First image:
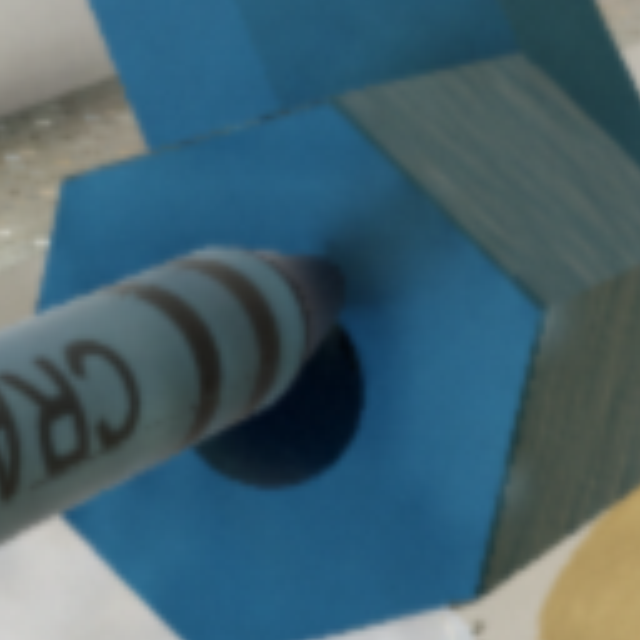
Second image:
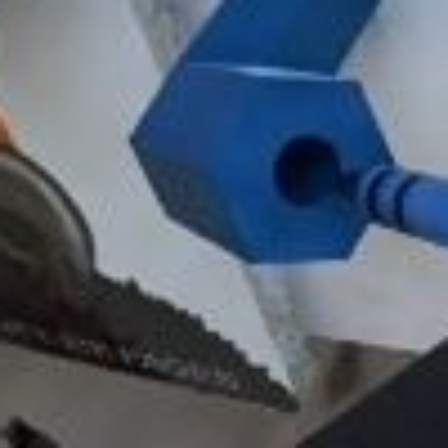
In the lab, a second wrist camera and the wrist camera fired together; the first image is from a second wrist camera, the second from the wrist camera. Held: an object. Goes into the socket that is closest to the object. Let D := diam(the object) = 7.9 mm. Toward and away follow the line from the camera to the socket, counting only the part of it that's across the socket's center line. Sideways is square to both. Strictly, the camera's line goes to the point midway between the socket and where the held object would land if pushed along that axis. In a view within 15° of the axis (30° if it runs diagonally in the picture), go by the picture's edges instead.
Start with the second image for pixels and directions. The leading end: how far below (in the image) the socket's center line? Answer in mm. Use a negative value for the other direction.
0.1
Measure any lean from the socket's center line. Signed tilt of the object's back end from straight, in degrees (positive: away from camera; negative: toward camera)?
-3°
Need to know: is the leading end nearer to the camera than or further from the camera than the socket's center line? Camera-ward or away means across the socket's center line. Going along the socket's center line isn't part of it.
further
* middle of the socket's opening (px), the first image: [266, 387]
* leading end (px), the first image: [316, 289]
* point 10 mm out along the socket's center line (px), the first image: [199, 416]
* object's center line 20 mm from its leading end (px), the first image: [162, 360]
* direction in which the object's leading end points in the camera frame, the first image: [0.34, -0.16, 0.93]
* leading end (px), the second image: [345, 183]
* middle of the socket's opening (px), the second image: [307, 171]
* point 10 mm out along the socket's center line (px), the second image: [339, 181]
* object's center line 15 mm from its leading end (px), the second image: [392, 197]
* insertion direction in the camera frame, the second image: [-0.44, -0.07, 0.89]
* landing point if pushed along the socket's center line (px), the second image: [342, 183]
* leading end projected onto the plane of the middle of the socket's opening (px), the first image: [321, 287]
